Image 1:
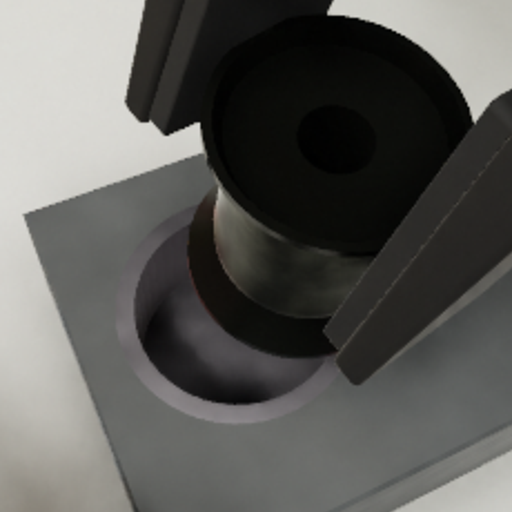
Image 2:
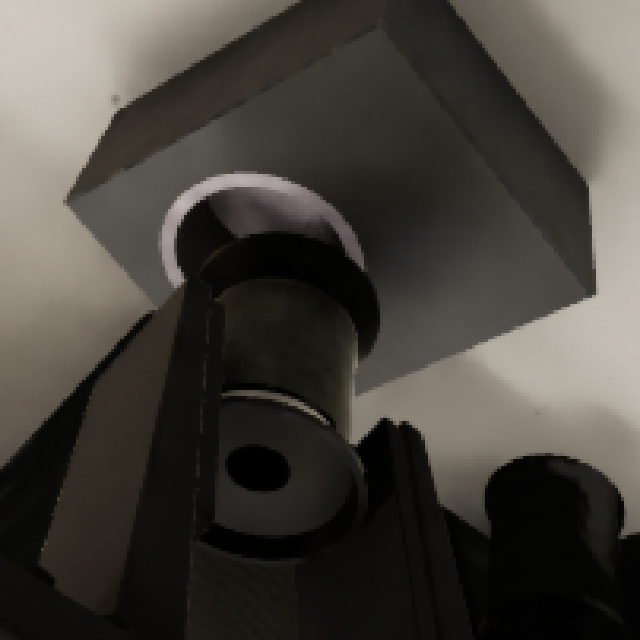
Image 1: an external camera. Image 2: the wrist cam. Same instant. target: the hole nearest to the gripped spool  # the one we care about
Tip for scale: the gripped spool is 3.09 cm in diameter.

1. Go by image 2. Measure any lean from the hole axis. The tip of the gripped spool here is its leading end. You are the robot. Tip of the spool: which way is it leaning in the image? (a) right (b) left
b
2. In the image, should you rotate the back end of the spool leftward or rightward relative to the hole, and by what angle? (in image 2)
Leftward, 4°
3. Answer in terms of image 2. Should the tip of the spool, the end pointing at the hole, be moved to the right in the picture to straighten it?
Yes
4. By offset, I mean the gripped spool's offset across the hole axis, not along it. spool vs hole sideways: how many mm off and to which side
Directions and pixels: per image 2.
6.3 mm, right
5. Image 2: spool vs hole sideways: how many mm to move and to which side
6.3 mm, left
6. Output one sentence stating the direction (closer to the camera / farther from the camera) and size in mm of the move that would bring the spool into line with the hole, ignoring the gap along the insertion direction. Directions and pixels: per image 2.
Move it 4.9 mm farther from the camera.
